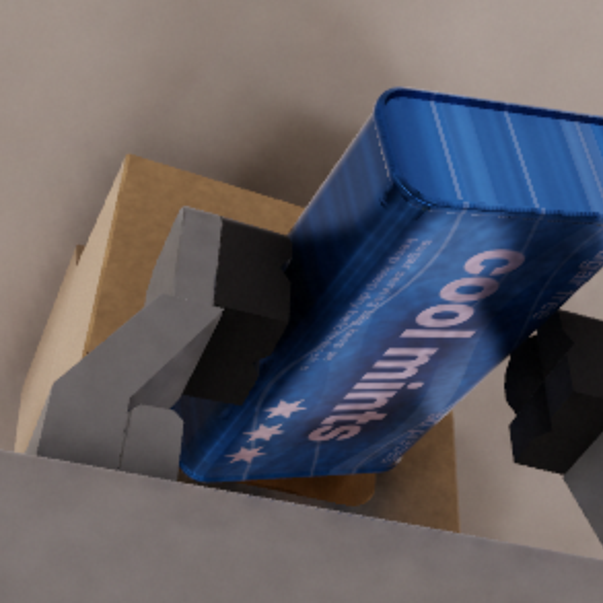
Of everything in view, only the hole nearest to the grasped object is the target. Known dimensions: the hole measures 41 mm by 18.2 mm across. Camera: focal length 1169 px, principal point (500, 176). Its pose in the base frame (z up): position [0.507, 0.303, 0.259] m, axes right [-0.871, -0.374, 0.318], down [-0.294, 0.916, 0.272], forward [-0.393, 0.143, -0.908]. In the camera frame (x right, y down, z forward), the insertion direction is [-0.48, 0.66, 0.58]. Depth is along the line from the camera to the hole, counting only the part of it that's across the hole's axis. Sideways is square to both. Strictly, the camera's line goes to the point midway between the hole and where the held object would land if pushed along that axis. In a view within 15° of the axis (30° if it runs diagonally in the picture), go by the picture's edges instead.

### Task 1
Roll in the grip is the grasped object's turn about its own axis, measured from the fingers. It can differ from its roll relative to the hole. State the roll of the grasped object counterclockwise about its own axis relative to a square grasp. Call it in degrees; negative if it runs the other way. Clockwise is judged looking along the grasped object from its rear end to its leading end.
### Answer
15.3
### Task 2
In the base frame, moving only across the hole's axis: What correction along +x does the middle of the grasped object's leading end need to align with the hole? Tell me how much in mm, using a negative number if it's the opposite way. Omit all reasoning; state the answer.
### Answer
3.7
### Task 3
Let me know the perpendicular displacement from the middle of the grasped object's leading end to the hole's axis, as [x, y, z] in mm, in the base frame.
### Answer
[3.7, 0.6, 1.0]
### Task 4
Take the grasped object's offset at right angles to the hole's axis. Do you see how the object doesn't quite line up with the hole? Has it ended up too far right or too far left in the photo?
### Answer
It's ended up too far right.
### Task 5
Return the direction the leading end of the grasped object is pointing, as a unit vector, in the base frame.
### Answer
[0.01, 0.80, -0.60]
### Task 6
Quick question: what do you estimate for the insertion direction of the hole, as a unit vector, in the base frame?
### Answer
[0.00, 0.87, -0.50]
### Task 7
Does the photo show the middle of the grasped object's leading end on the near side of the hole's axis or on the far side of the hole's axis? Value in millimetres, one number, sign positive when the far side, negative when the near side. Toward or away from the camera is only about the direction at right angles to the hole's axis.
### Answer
2.7
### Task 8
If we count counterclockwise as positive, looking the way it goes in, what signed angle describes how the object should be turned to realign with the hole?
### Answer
-15.7°
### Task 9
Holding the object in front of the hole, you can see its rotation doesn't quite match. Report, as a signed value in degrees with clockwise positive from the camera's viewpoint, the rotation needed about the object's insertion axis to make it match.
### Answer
+15.7 degrees
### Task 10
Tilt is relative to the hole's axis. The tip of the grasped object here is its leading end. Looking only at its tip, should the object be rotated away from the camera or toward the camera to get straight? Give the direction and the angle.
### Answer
Toward the camera, 5.8°
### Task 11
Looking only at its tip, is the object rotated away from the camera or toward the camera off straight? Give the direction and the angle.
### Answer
Away from the camera, 5.8°
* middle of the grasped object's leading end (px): (288, 429)
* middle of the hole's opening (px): (262, 438)
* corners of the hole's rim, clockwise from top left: (147, 364), (375, 419), (375, 511), (131, 460)
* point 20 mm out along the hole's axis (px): (309, 370)
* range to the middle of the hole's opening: 20.2 cm
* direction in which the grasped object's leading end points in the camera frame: [-0.50, 0.57, 0.65]
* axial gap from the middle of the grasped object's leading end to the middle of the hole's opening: 2.3 mm
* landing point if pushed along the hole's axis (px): (283, 437)
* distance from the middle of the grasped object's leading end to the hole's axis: 3.9 mm
